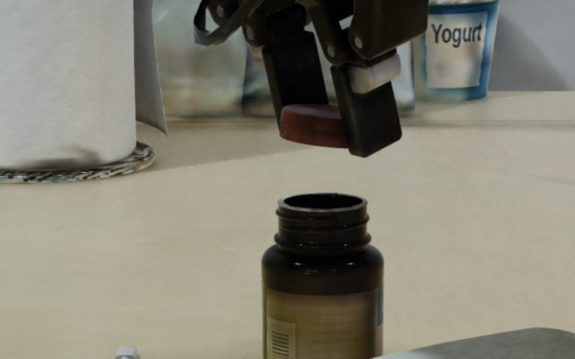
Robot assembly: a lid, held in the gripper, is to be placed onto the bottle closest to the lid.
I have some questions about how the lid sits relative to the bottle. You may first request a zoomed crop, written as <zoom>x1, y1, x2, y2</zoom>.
<zoom>240, 110, 420, 290</zoom>
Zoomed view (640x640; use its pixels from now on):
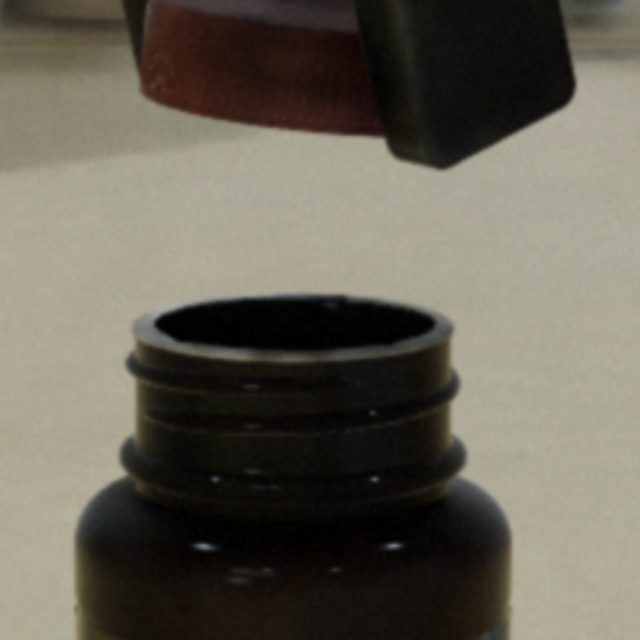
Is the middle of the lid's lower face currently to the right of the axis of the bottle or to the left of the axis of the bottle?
right
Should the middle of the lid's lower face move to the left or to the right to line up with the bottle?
left
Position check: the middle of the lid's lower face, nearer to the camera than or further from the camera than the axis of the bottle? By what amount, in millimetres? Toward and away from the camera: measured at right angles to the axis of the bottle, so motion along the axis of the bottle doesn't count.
6 mm further
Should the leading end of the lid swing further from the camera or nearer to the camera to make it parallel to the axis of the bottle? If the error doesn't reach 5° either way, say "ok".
ok
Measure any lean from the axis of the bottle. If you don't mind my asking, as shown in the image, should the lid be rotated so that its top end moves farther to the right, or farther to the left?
Its top end should move 5° farther to the left.
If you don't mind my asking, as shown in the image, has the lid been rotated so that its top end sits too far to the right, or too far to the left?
Its top end sits 5° too far to the right.
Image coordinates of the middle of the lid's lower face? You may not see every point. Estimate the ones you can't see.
(327, 106)
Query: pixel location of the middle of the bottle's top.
(292, 323)
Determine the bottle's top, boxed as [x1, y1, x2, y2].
[131, 292, 454, 355]
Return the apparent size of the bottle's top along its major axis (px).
324
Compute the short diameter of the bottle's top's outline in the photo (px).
63
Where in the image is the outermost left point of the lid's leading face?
(138, 89)
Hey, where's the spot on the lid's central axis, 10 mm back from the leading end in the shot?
(335, 15)
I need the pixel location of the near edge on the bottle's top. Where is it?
(292, 355)
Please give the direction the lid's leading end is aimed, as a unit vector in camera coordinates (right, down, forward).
[-0.08, 0.98, 0.16]
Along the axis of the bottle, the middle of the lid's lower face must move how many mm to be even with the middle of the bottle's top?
23 mm
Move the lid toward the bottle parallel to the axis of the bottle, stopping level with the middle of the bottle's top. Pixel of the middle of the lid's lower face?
(327, 313)
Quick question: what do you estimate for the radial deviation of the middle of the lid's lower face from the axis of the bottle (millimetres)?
7
